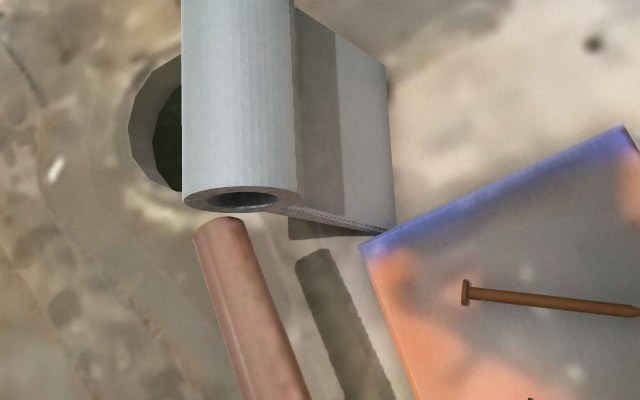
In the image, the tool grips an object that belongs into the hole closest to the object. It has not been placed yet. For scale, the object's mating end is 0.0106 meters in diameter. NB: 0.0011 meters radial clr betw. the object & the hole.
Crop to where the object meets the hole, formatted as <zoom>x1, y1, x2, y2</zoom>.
<zoom>110, 150, 360, 400</zoom>
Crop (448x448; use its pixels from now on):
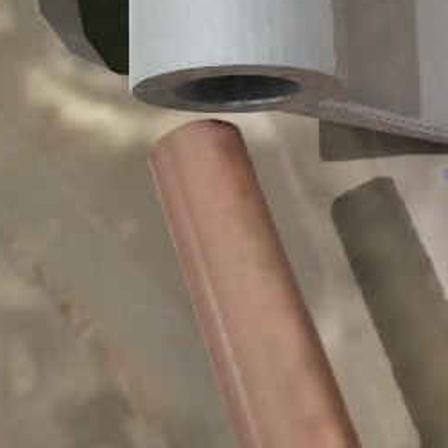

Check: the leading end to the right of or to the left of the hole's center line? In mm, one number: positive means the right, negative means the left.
-4.8

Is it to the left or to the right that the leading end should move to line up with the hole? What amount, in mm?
4.8 mm right

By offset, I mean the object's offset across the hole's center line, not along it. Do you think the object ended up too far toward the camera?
No

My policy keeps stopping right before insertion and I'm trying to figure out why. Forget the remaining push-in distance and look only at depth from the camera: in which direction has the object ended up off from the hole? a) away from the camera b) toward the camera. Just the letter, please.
a

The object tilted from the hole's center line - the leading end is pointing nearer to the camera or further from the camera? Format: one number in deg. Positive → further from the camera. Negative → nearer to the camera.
14

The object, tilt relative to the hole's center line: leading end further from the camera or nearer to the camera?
Further

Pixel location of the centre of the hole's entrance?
(238, 90)

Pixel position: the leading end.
(191, 137)

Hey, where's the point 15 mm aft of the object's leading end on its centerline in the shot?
(238, 270)

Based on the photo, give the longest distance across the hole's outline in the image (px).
128

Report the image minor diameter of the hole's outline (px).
29

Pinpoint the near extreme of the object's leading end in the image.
(187, 117)

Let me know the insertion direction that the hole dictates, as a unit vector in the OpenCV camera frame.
[-0.05, -0.97, 0.23]

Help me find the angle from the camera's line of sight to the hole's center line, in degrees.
77

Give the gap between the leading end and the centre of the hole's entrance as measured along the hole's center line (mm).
4.2

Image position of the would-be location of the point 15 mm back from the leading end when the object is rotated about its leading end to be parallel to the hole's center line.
(194, 286)

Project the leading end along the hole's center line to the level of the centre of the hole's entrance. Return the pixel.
(191, 98)
